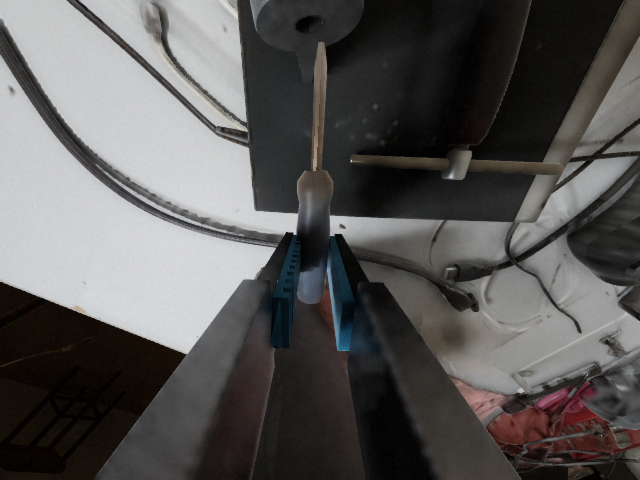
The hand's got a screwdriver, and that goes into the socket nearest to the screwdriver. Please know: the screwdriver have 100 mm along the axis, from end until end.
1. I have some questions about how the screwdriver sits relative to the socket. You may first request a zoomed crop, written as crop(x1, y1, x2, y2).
crop(220, 0, 390, 170)
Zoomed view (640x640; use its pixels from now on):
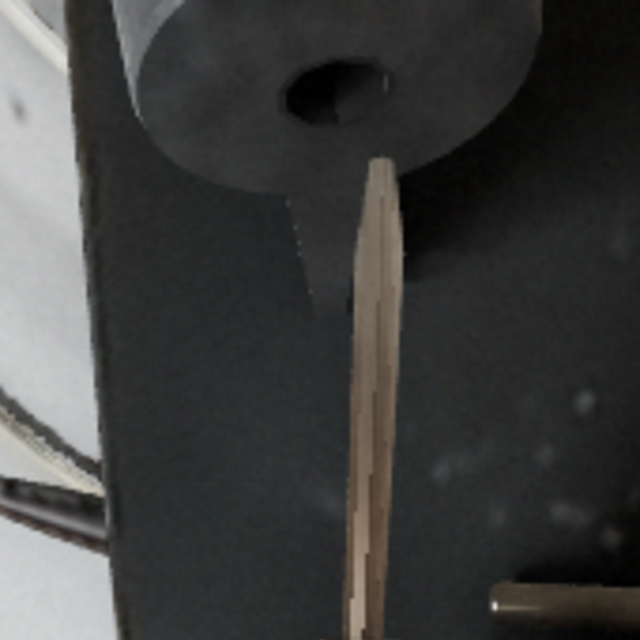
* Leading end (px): (383, 155)
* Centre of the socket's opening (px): (336, 94)
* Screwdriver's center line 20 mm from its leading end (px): (371, 454)
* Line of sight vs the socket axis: 66°
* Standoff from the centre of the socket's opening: 3.2 mm
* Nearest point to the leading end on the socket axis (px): (342, 151)
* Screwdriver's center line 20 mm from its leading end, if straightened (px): (410, 452)
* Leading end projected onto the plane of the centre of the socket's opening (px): (377, 99)
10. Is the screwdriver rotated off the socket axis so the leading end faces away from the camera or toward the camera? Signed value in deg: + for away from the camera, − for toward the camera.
-1
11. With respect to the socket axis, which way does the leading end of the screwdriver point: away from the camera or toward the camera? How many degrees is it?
Toward, 1°
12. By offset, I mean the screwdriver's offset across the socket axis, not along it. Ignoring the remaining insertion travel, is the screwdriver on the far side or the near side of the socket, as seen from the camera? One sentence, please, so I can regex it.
It is on the far side.
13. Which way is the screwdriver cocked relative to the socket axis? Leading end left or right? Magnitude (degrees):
Right, 10°
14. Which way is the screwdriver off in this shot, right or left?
It's off to the right.
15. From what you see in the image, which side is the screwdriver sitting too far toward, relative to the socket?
The right
